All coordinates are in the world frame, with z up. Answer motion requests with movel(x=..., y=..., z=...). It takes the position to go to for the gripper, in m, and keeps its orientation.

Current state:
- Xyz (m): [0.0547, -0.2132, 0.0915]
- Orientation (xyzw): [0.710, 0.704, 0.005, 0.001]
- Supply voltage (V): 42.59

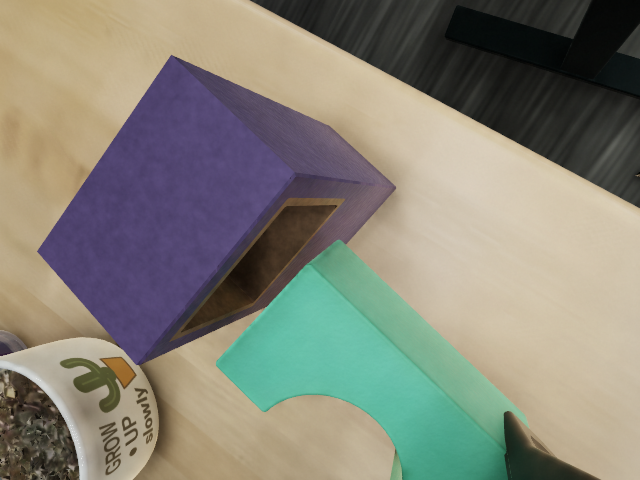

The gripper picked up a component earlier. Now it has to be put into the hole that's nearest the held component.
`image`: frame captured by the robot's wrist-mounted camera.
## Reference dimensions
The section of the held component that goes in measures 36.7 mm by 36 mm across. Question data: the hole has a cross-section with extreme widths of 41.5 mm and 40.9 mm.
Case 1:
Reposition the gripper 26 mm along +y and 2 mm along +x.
movel(x=0.0567, y=-0.1872, z=0.0915)
